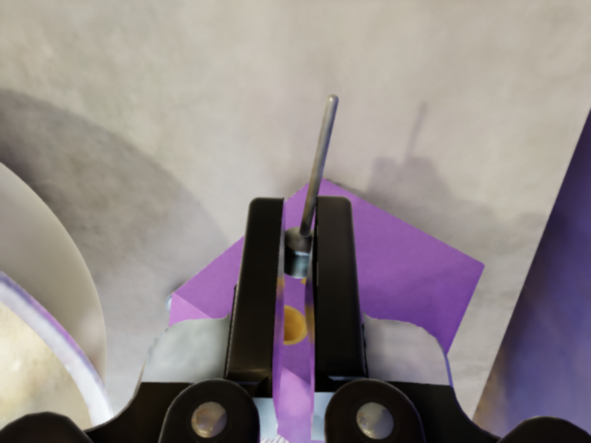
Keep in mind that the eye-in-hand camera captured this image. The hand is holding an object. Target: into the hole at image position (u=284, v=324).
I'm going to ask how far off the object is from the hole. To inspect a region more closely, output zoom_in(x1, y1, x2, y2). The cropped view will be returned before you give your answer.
zoom_in(110, 123, 430, 443)
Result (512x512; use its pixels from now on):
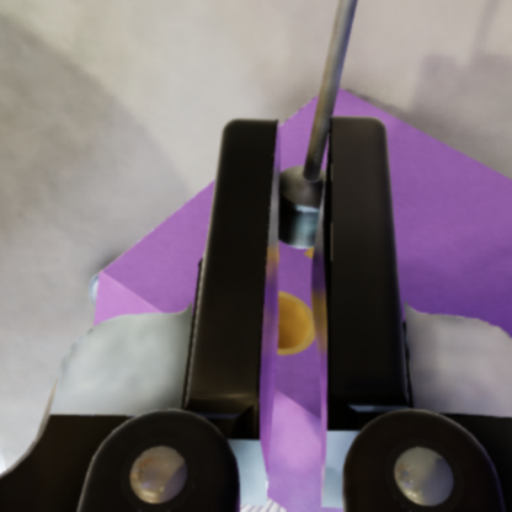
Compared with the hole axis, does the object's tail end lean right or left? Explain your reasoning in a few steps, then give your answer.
Leading end at [299, 231]
30 mm back along its center line: [342, 27]
If it were straight, that would be at [362, 35]
The difference has a component of 21.7 px left
At about 9.37 px/mm, that's 21.7 / 9.37 = 2.3 mm
Its tail end leans asin(2.3 / 30) = 4° that way, so its leading end points right
So: Left
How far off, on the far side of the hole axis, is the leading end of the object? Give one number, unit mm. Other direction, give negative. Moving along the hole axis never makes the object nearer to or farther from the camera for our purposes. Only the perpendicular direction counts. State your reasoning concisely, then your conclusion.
Leading end at [299, 231], hole at [278, 321]
Gap along the axis ≈ 27.6 mm
Pushed straight in, it lands at [258, 356]
Its miss has a component of 39.5 px closer to the camera
Scale that way ≈ 5.15 px/mm
Offset = 39.5 / 5.15 = 7.7 mm
So: -7.7
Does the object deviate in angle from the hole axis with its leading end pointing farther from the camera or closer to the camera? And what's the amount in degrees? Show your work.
If it were straight, the object would be seen about 46° from end-on
It's seen about 48° from end-on
Its tail end leans 48 - 46 = 2° farther from the camera, so its leading end points closer to the camera
So: Closer, 2°
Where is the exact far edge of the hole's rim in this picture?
[285, 297]
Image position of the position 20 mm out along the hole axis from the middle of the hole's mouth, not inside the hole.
[306, 235]
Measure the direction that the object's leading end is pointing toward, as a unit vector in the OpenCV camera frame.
[-0.15, 0.78, 0.60]
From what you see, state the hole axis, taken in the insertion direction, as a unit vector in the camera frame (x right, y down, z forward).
[-0.22, 0.75, 0.62]
